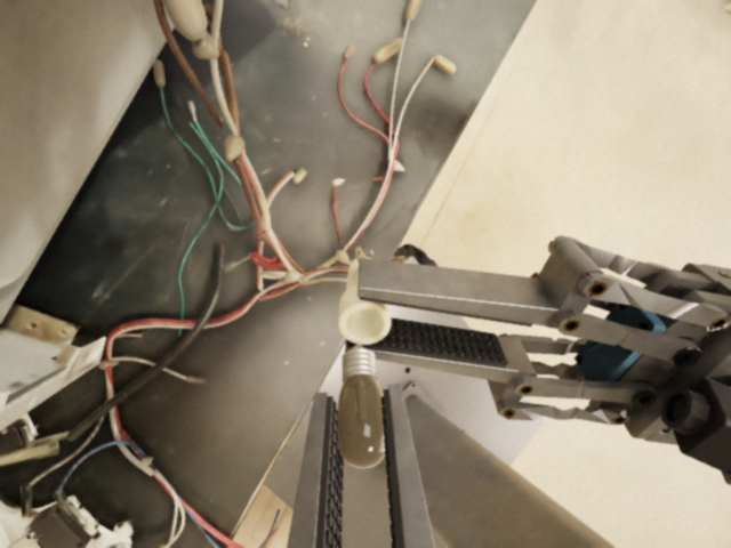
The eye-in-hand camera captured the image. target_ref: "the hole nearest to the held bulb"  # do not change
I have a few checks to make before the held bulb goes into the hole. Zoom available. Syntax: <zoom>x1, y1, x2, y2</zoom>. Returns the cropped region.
<zoom>270, 270, 510, 510</zoom>
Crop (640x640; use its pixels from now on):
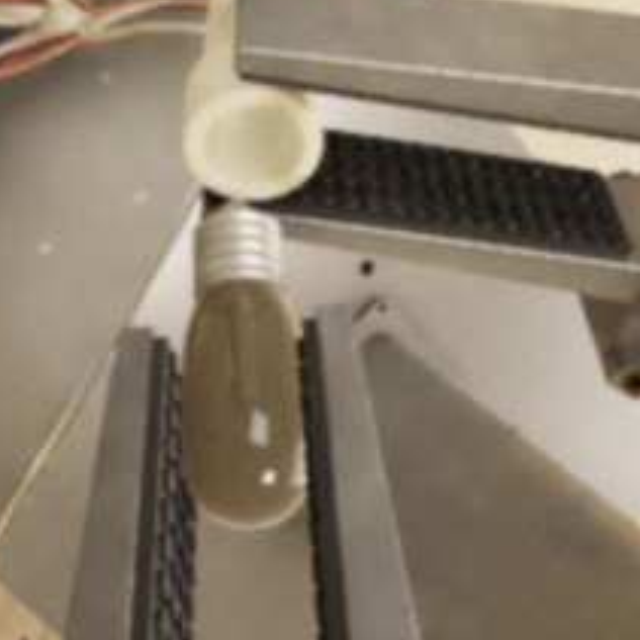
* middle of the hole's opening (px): x=252, y=148
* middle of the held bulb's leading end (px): x=235, y=206
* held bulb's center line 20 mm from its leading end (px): x=242, y=327
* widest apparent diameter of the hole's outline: 100 px
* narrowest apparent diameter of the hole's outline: 79 px
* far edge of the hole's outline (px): x=252, y=187
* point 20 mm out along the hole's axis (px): x=254, y=242
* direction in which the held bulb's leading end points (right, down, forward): [-0.07, -0.71, 0.70]
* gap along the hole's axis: 1.6 mm
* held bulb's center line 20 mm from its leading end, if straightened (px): x=234, y=304
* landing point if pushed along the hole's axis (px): x=235, y=199
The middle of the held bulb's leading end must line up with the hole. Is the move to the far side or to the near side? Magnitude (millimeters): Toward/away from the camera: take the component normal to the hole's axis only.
10.0 mm to the near side
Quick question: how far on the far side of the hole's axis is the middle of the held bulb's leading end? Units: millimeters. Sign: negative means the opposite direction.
10.0
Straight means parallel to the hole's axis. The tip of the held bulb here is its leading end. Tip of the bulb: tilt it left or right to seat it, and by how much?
Right by 3°
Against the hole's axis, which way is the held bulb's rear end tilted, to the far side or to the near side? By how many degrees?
15° to the far side
